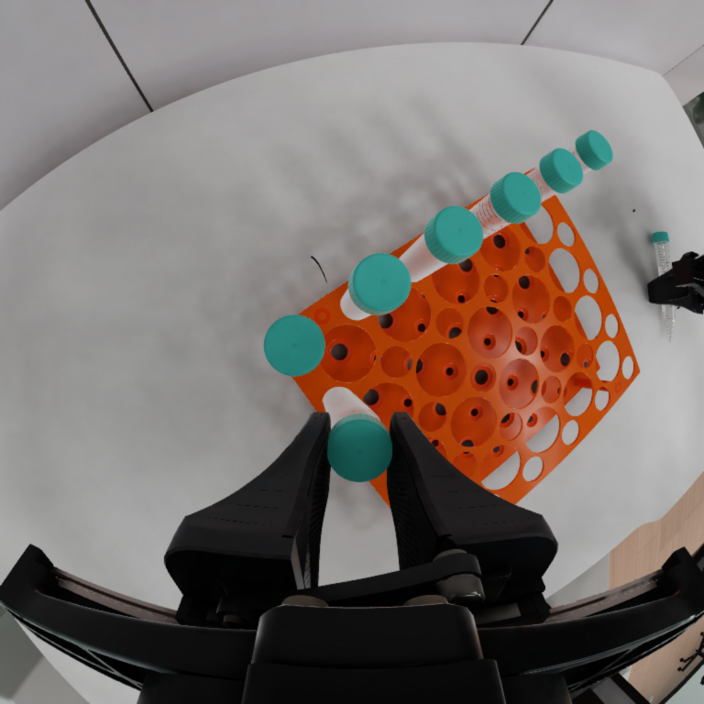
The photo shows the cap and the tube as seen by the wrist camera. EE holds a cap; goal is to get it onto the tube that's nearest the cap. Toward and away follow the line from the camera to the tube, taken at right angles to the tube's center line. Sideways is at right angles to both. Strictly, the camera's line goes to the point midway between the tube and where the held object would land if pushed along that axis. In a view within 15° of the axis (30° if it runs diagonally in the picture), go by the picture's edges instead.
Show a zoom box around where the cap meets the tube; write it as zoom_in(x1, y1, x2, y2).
zoom_in(310, 400, 430, 520)
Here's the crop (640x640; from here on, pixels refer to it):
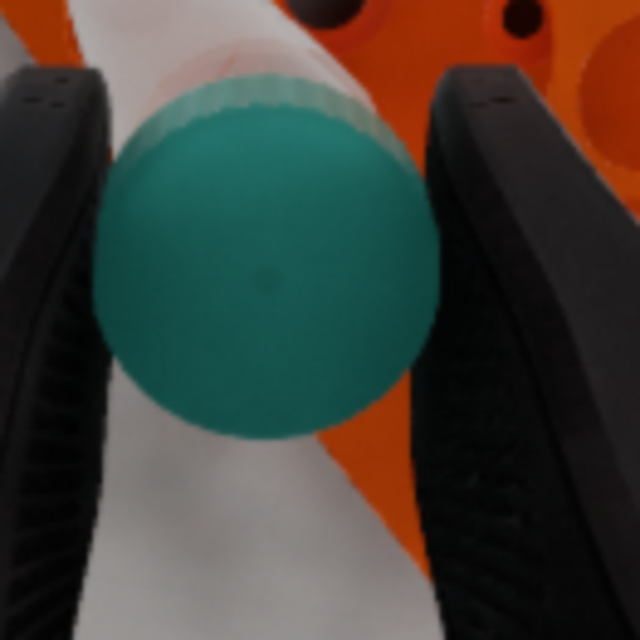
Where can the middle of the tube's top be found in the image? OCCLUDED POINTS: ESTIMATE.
(257, 169)
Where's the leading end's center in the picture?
(263, 239)
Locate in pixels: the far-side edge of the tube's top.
(317, 280)
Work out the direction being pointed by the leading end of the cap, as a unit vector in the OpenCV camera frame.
[0.00, 0.04, 1.00]
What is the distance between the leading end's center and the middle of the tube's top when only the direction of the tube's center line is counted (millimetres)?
2 mm
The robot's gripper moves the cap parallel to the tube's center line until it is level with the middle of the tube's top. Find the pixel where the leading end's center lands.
(258, 229)
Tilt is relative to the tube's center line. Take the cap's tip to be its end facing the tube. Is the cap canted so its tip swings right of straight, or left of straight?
Right
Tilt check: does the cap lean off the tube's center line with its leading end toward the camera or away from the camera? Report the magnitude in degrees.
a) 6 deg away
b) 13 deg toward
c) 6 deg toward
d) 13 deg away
a
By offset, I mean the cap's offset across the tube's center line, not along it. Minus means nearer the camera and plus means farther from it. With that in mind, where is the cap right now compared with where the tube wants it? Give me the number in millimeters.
+4 mm
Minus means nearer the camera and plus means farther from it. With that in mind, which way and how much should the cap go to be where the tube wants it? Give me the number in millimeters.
-4 mm
